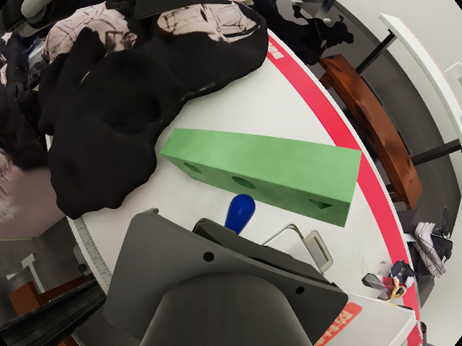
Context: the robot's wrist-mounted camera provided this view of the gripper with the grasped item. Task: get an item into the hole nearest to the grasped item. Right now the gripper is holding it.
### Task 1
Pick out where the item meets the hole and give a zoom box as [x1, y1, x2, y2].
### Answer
[200, 150, 300, 250]
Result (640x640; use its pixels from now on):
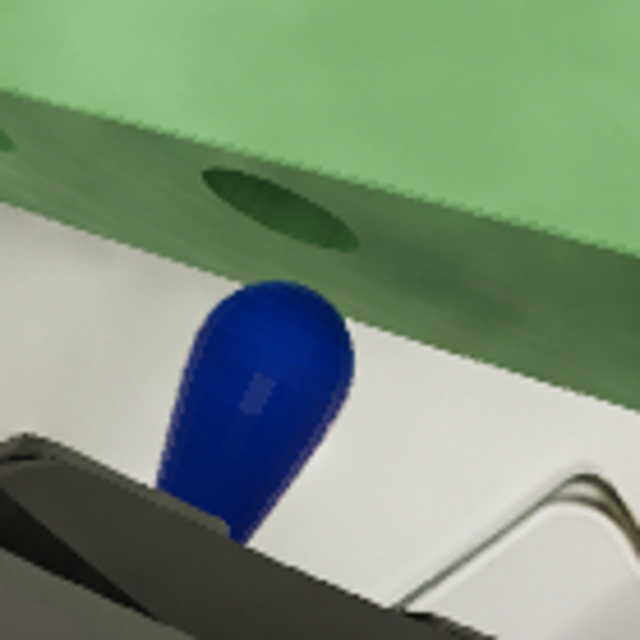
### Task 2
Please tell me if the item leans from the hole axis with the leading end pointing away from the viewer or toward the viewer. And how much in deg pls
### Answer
15° toward
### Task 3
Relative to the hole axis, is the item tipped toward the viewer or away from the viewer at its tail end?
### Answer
Away
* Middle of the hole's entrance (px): (280, 211)
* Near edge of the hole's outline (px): (288, 189)
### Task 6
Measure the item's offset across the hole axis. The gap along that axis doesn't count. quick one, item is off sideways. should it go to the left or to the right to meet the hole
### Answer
to the left
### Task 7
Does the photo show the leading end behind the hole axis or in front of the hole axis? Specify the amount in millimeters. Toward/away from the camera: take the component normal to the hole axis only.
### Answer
Hard to tell from this view: probably between 13.0 mm in front and 2.0 mm in front. I'd look again from closer, or from another side.
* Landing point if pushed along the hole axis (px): (337, 225)
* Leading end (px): (308, 287)
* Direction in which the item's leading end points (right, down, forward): [0.41, -0.91, 0.02]
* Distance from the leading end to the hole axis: 9.5 mm
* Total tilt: 15°
